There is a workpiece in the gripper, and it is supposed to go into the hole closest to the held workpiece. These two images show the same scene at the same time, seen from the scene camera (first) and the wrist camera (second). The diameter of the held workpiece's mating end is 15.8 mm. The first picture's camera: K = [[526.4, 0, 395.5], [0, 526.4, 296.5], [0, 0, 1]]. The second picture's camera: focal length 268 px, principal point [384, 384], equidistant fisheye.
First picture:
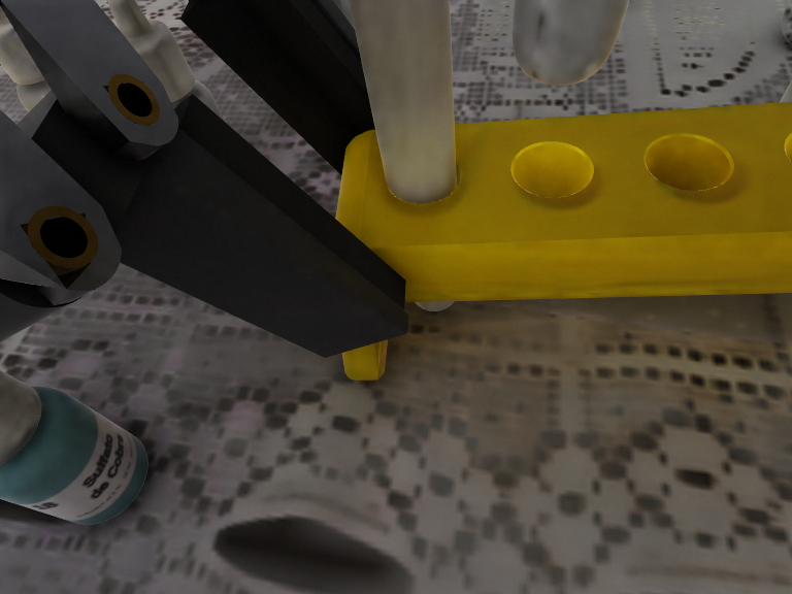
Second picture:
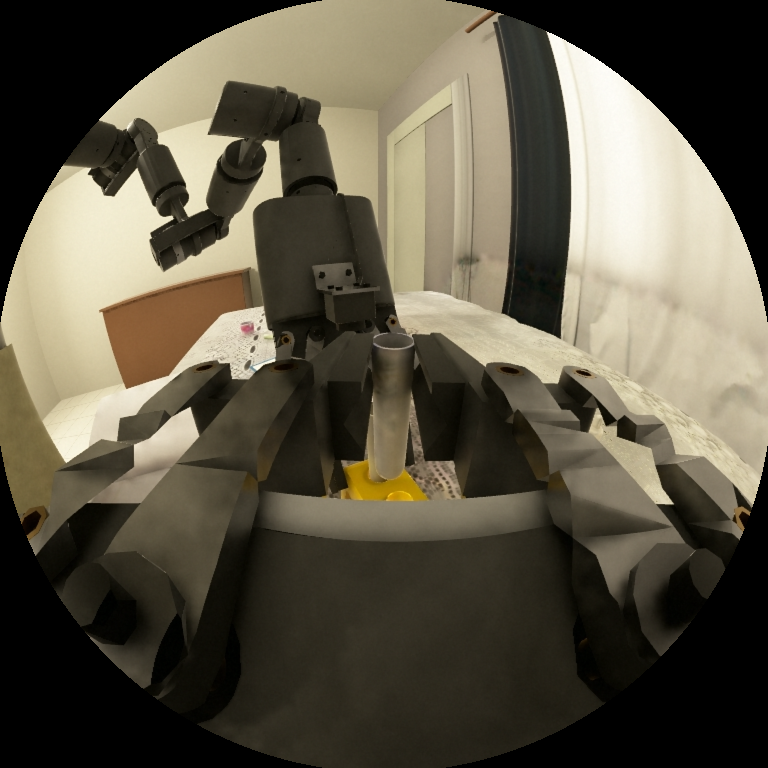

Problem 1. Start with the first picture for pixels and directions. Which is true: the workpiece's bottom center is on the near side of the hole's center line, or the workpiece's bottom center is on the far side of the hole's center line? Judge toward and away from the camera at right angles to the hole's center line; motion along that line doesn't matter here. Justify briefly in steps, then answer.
The first picture: bottom at [556, 66], hole at [551, 168]
The second picture: bottom at [389, 471], hole at [399, 501]
Let g be the gap along the axis, d the offset away from the first picture's camera, and s the offset to the right in the first picture
s ≈ -1.9 mm
In the first picture it looks 16.1 mm out along the axis: 0.74 g + 0.68 d + 0.01 s = 16.1
In the second picture it looks -6.6 mm across the axis (right is positive): 0.94 d + 0.35 s = -6.6
Solving: g = 27.6 mm, d = -6.3 mm
So: Near side
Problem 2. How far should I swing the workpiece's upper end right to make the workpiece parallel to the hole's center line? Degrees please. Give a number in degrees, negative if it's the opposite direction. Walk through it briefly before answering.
Bottom at [556, 66]
10 mm back along its center line: [569, 4]
If it were straight, that would be at [565, 4]
The difference has a component of 3.8 px right
At about 7.04 px/mm, that's 3.8 / 7.04 = 0.5 mm
Its upper end leans asin(0.5 / 10) = 3° that way, so its bottom points left
So: -3
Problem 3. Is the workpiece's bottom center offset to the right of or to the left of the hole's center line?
Left
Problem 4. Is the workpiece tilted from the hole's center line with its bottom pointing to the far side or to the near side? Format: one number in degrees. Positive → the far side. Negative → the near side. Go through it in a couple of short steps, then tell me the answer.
If it were straight, the workpiece would be seen about 57° from end-on
It's seen about 57° from end-on
Its upper end leans 57 - 57 = 0°
So: 0
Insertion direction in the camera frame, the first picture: [0.12, 0.55, 0.82]
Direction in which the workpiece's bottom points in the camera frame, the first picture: [0.07, 0.54, 0.84]
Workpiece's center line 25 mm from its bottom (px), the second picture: [390, 439]
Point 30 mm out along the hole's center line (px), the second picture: [401, 469]
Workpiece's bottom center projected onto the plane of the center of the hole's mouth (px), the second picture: [389, 501]
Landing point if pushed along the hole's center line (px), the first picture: [538, 188]
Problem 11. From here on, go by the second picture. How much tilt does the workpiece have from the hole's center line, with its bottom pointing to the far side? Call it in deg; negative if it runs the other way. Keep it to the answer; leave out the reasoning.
3
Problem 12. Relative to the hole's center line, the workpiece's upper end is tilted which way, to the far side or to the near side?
Near side
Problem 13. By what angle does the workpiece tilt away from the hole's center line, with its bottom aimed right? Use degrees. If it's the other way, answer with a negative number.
-1
